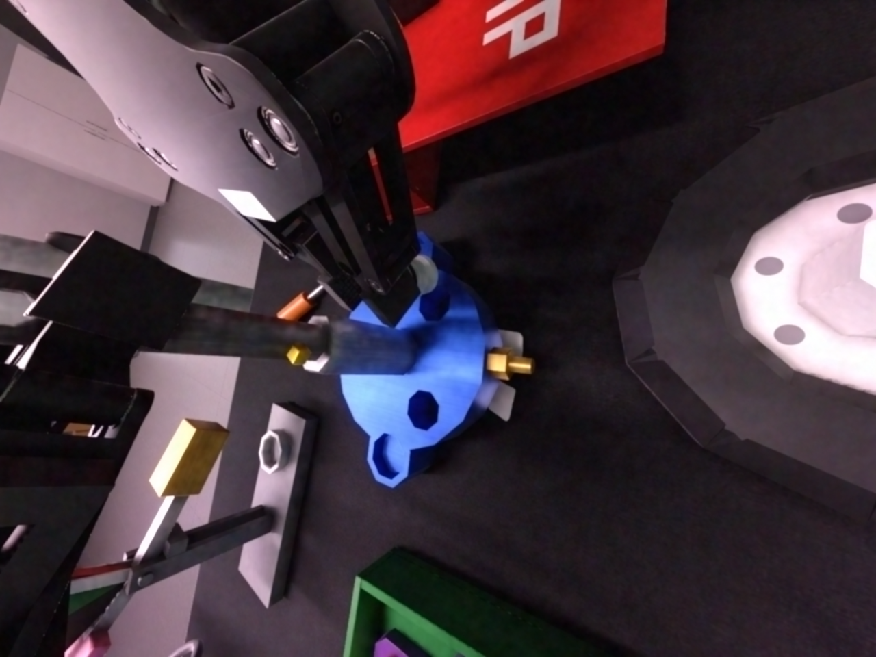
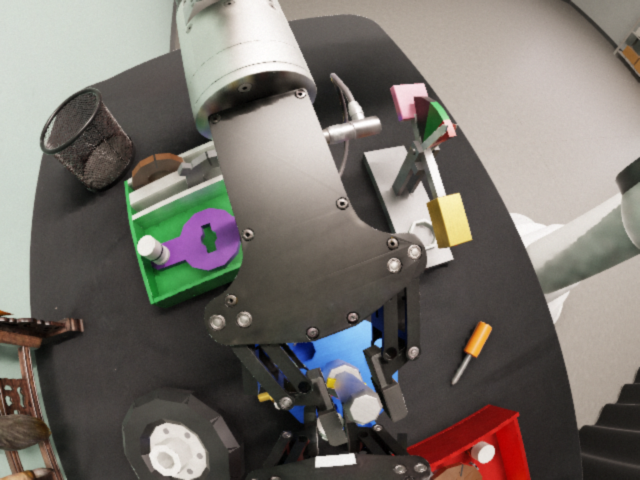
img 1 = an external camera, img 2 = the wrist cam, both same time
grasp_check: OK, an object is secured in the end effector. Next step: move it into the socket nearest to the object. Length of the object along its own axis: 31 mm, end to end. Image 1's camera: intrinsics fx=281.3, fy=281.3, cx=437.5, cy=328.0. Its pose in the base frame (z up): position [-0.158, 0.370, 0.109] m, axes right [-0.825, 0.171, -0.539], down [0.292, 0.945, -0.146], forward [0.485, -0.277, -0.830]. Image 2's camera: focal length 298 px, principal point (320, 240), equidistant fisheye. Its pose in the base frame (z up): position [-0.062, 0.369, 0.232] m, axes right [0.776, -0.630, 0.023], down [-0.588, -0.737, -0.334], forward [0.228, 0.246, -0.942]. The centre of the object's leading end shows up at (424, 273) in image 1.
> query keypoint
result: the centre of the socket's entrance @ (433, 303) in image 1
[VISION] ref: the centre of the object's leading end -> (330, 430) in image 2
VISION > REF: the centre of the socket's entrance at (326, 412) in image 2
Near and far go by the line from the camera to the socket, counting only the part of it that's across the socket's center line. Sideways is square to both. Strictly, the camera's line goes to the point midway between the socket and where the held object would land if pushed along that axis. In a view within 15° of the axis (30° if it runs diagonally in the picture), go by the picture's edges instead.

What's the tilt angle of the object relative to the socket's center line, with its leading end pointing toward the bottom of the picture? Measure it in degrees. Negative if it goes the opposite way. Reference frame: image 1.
-26
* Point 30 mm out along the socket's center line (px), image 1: (395, 287)
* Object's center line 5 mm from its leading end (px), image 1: (417, 275)
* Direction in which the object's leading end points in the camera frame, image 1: [0.61, -0.30, 0.73]
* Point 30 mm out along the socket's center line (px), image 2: (328, 422)
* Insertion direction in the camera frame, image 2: [-0.02, 0.33, 0.94]
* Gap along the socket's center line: 13.0 mm
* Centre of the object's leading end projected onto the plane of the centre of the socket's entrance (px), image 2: (329, 425)
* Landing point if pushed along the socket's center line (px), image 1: (439, 281)
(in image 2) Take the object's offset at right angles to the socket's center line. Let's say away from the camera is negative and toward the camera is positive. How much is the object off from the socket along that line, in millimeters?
-11.6 mm
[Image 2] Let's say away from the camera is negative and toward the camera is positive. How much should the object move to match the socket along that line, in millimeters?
+11.6 mm
